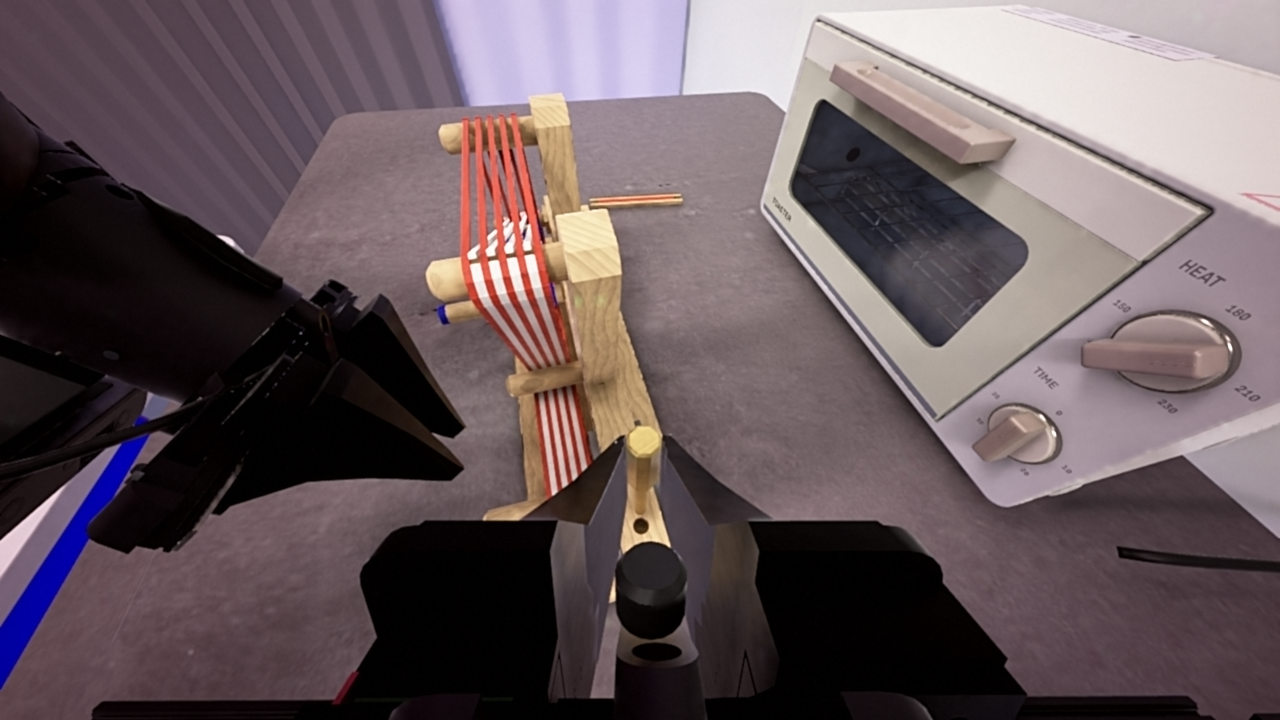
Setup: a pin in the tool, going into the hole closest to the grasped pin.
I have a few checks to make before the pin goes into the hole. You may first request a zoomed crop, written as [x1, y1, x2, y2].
[590, 460, 690, 560]
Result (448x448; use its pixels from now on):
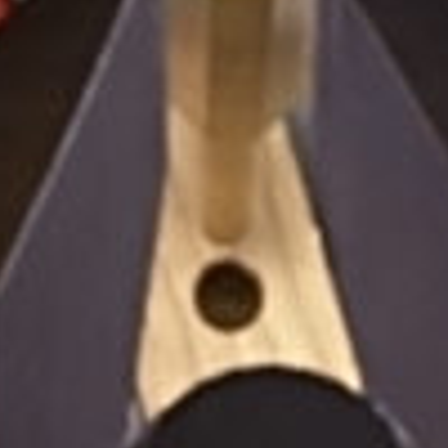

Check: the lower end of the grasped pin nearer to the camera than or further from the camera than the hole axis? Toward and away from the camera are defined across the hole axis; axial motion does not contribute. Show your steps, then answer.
Bottom at (224, 222), hole at (228, 294)
Gap along the axis ≈ 0.6 mm
Pushed straight in, it lands at (224, 224)
Its miss has a component of 69.5 px further from the camera
Scale that way ≈ 9.66 px/mm
Offset = 69.5 / 9.66 = 7.2 mm
Final answer: further

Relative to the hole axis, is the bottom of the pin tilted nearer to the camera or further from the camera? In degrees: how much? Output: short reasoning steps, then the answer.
If it were straight, the pin would be seen about 16° from end-on
It's seen about 16° from end-on
Its top leans 16 - 16 = 0°
Final answer: 0 degrees

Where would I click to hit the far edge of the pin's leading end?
(226, 194)

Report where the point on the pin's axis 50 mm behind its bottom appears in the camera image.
(234, 45)

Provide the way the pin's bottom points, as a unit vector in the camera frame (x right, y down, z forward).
[-0.02, 0.61, 0.79]
